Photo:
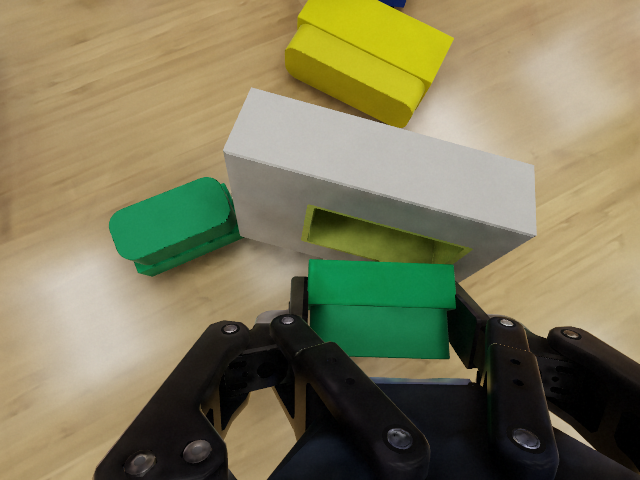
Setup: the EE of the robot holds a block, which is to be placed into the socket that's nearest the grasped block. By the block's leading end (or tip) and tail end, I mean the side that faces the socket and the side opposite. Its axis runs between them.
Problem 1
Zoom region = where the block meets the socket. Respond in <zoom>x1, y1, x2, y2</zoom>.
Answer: <zoom>210, 130, 460, 380</zoom>
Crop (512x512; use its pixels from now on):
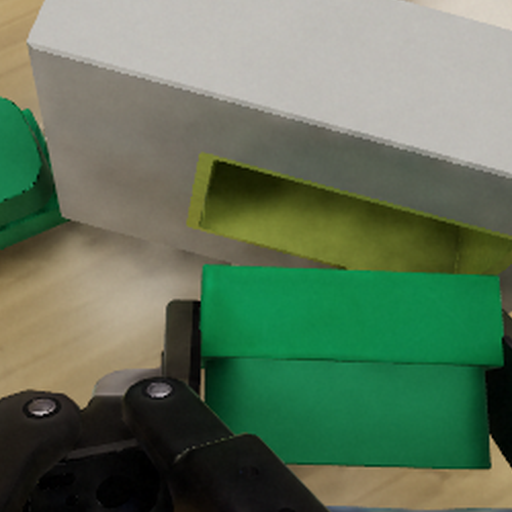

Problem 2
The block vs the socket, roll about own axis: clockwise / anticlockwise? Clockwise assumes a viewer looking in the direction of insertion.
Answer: anticlockwise

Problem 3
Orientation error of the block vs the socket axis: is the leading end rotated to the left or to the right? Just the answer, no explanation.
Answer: left

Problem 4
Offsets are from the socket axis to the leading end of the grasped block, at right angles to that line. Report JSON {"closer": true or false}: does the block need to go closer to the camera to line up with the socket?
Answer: {"closer": true}

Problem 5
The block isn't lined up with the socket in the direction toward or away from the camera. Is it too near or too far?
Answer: Too far

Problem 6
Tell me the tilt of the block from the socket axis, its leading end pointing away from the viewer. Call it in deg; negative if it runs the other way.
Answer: -10

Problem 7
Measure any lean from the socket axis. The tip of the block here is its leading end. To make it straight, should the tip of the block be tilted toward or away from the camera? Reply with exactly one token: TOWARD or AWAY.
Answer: AWAY

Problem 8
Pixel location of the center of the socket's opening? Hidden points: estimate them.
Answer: [345, 234]

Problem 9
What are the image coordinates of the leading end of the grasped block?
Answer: [338, 284]

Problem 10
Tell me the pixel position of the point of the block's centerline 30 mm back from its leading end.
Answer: [340, 419]

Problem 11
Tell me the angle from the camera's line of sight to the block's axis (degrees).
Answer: 78°

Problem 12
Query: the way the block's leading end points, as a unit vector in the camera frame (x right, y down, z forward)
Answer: [0.03, -0.96, 0.28]

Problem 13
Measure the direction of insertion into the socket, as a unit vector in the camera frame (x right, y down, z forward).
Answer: [0.23, -0.88, 0.42]

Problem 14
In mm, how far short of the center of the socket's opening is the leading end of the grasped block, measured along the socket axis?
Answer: 11.1 mm

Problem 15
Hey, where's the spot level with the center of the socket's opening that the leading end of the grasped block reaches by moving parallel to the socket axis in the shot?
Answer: [346, 241]
